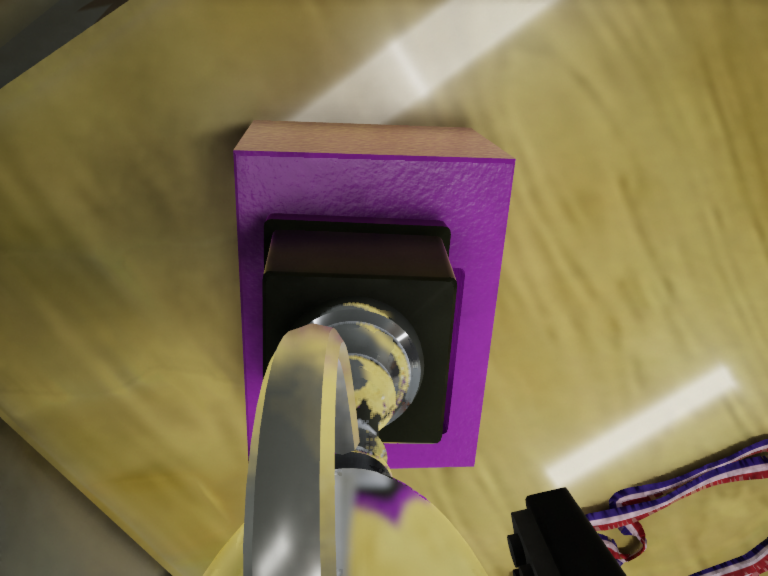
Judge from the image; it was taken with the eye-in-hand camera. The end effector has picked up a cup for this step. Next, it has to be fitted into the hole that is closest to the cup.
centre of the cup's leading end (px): [353, 309]
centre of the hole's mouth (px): [368, 356]
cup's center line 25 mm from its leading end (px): [356, 345]
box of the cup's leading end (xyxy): [267, 212, 446, 394]
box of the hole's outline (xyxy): [276, 266, 465, 437]
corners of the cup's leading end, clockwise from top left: [267, 212], [446, 220], [430, 394], [267, 391]
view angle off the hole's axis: 30°
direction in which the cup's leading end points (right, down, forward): [-0.07, -0.31, 0.95]
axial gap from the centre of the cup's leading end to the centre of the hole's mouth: 5 mm
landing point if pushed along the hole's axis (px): [352, 300]
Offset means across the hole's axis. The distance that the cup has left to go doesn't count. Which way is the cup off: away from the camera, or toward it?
toward
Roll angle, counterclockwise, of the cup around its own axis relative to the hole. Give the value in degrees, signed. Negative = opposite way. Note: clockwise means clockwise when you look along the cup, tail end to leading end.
-1
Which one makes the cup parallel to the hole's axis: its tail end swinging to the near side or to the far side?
far side
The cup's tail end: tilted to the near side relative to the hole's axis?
yes
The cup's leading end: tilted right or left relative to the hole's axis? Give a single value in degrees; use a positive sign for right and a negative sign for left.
1
